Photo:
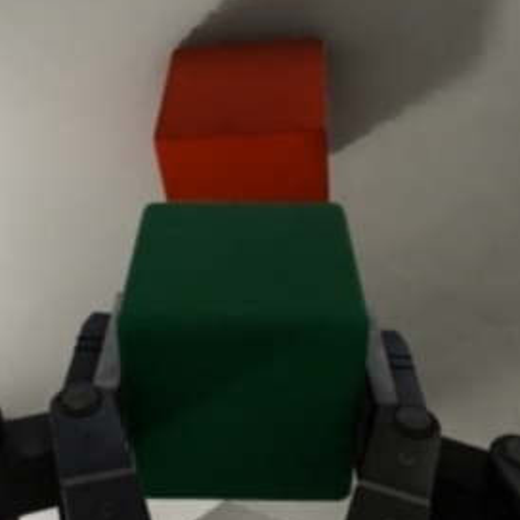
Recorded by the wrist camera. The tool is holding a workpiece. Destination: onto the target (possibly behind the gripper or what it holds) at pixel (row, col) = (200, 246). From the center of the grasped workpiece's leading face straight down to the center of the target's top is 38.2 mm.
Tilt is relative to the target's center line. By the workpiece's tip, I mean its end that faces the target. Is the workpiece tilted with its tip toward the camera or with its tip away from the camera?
It's tilted 14° with its tip away from the camera.

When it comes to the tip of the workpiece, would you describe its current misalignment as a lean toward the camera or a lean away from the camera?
Away

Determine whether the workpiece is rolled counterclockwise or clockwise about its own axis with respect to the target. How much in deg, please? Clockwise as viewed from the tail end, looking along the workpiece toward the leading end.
clockwise, 6 degrees

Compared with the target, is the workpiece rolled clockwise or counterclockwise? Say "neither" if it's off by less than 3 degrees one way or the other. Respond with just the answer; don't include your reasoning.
clockwise

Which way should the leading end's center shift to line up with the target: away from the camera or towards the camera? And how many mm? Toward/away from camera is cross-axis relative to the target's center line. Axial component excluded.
away, 4 mm

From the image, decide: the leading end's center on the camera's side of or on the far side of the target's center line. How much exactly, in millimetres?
camera's side, 4 mm

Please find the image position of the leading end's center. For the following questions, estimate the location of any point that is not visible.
[242, 285]

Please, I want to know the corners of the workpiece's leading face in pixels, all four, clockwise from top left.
[143, 199], [344, 199], [330, 362], [154, 360]

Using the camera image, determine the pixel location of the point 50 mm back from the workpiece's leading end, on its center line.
[243, 419]

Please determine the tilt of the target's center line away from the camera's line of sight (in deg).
41 degrees

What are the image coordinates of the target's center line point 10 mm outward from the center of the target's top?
[244, 223]

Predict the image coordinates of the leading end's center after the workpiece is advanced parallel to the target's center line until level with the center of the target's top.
[249, 191]

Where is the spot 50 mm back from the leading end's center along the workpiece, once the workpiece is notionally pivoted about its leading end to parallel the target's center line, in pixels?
[229, 454]
